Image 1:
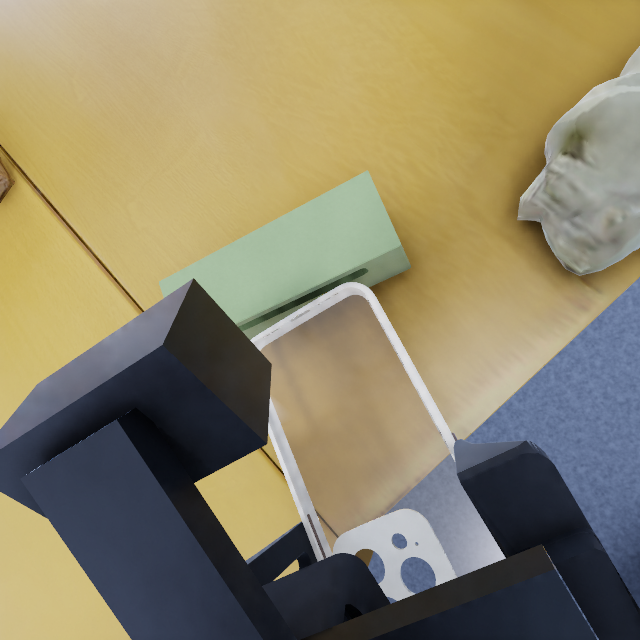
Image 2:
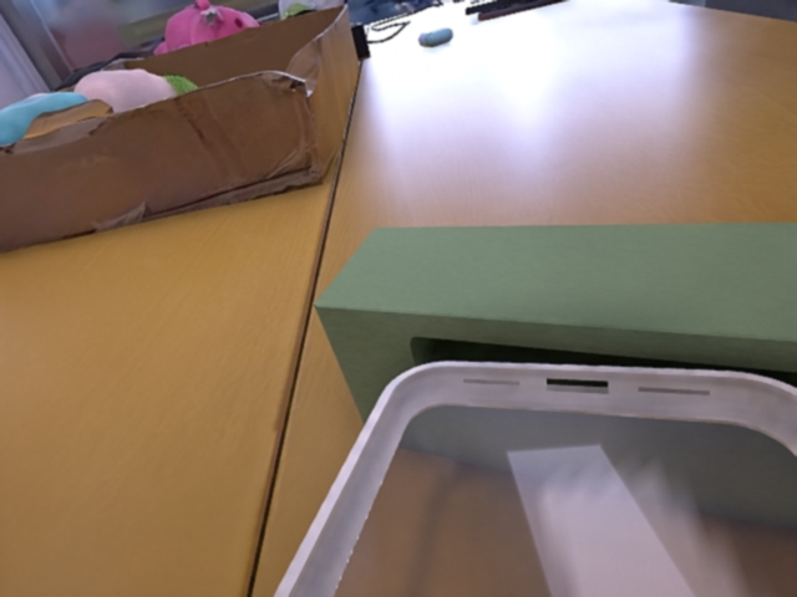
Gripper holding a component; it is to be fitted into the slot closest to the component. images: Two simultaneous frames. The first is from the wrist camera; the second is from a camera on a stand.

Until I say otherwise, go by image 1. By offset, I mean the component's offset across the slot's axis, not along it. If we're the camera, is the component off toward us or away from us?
toward us
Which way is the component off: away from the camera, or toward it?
toward
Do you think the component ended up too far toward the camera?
Yes
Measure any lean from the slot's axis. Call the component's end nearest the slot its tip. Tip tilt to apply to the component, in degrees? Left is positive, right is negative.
-3.3°
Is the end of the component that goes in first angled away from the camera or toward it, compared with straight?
away
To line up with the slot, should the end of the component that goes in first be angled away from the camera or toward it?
toward
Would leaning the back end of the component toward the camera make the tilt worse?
Yes
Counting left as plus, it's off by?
2 mm
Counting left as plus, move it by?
-2 mm
